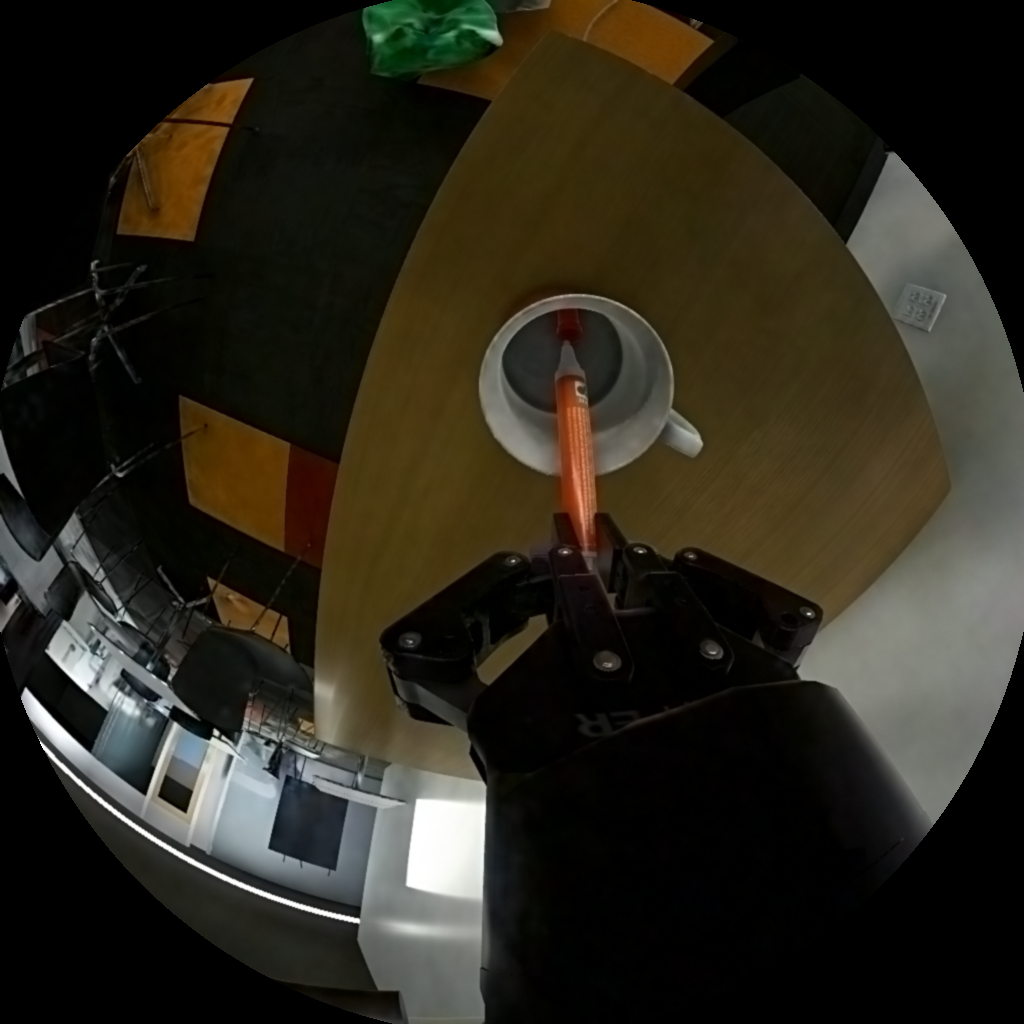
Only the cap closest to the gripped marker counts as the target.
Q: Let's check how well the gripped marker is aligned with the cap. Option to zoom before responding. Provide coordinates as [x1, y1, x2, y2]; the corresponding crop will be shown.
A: [520, 310, 620, 410]
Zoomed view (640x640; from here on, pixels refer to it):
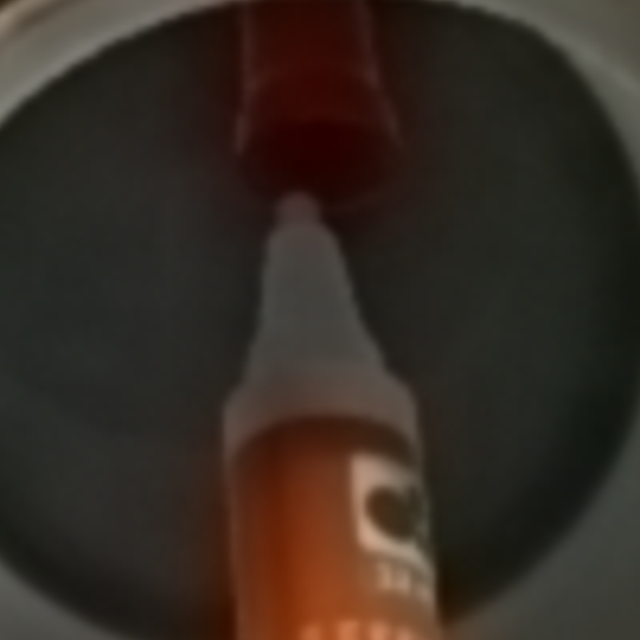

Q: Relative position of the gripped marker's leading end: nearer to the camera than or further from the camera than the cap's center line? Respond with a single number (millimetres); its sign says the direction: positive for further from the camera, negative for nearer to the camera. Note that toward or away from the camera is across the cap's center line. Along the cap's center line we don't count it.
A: -2.0

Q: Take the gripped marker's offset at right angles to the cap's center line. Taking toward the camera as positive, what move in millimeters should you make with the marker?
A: -2.0 mm
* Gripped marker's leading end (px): (296, 200)
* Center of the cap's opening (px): (320, 163)
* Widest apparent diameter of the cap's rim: 136 px
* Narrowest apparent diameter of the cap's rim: 85 px
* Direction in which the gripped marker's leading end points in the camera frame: [0.00, -0.97, 0.24]
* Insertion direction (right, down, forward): [0.01, -0.97, 0.22]
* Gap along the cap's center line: 6.2 mm
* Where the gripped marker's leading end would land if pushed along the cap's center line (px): (292, 151)
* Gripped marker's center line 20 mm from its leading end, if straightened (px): (312, 373)
